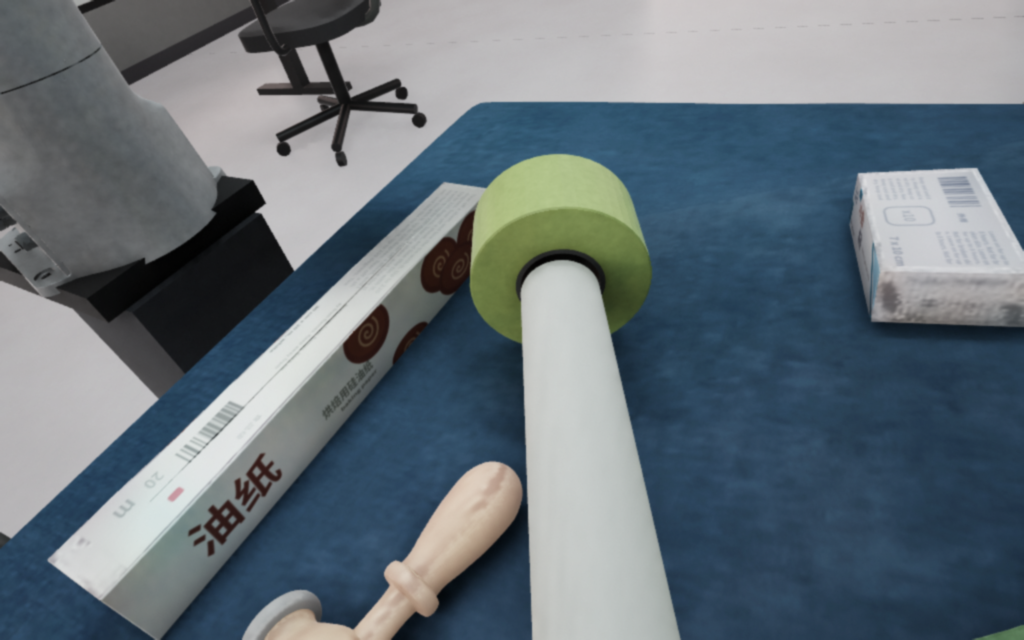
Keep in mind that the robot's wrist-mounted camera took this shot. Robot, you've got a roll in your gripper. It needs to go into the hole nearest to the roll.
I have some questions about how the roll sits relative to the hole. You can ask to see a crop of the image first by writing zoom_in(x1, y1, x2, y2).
zoom_in(320, 200, 670, 550)
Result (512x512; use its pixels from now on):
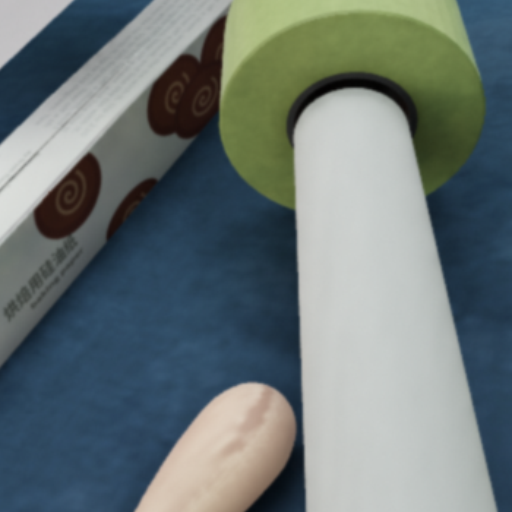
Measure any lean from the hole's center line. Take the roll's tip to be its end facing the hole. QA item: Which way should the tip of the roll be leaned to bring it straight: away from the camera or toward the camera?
The tip should be leaned 5.6° toward the camera.
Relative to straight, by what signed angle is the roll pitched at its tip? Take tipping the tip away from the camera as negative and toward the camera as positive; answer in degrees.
-5.6°
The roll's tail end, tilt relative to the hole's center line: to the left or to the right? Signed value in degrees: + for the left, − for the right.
-0.5
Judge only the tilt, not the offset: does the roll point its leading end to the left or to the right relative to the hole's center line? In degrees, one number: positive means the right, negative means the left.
-0.5
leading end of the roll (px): [351, 137]
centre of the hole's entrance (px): [351, 125]
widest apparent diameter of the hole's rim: 117 px
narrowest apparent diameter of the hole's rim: 90 px
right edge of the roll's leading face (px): [409, 130]
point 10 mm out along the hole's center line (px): [354, 146]
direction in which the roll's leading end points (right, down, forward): [-0.01, -0.60, 0.80]
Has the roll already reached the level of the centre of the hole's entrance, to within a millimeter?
no
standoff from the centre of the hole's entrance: 6.1 mm
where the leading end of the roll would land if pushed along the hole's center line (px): [349, 124]
